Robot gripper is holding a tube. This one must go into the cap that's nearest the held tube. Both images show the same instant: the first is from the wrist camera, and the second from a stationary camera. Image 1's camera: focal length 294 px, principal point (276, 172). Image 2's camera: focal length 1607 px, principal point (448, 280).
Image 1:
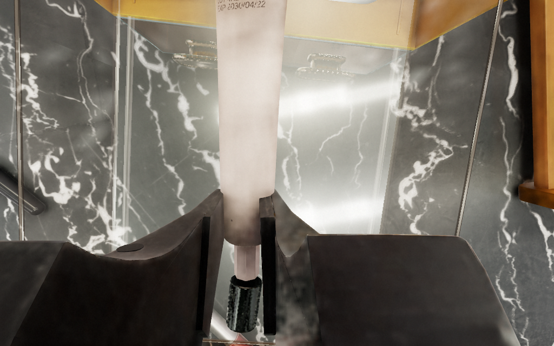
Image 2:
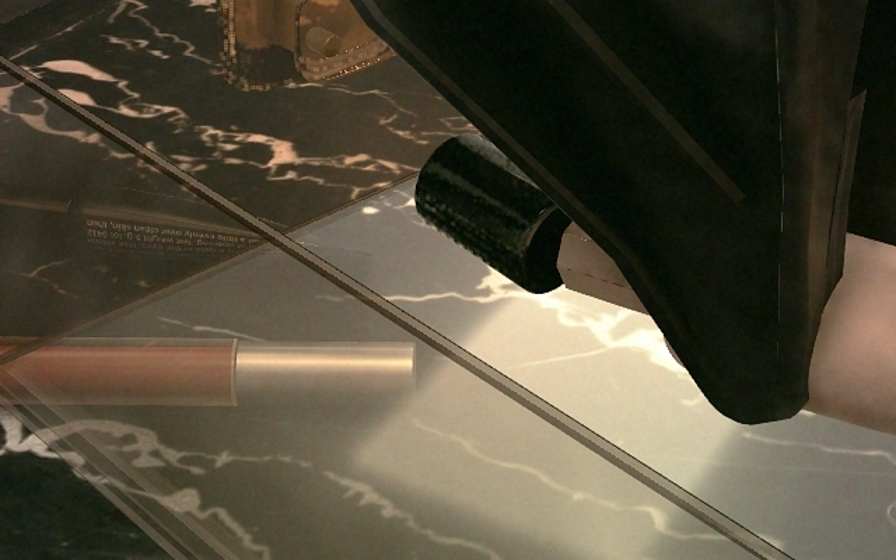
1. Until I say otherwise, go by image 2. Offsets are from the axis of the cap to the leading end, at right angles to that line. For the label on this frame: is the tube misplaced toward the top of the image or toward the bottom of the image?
Top
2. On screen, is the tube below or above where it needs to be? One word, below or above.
above
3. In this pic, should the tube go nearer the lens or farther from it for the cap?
Farther
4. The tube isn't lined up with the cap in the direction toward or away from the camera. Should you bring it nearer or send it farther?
Farther
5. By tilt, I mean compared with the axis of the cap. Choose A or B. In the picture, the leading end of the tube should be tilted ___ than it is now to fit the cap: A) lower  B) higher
B
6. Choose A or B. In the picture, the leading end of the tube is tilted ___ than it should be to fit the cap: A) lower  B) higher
A
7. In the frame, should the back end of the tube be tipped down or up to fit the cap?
down
